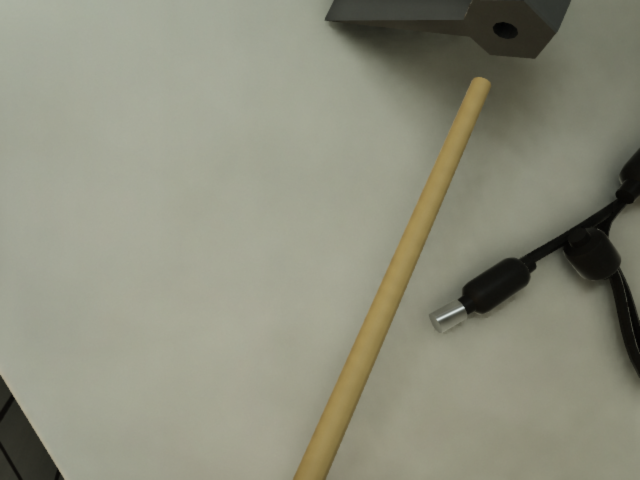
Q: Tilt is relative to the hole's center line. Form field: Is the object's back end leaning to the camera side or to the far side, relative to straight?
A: The back end leans 5° to the camera side.
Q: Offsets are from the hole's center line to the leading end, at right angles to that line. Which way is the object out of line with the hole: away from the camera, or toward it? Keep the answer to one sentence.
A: It is out of line away from the camera.
